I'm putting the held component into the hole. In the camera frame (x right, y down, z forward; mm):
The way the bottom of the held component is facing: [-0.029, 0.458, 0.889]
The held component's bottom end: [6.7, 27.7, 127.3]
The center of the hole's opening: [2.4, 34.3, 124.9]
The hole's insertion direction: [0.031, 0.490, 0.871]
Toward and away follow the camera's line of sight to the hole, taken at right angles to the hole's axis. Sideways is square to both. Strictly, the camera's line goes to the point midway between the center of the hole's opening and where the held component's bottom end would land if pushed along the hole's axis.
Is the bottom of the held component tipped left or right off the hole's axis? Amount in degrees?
3 degrees left
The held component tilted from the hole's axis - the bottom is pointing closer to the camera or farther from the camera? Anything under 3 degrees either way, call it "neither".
neither
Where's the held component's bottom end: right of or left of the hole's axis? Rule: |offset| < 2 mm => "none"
right
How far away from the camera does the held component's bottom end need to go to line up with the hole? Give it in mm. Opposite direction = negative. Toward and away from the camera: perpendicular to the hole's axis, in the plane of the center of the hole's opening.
-7.0
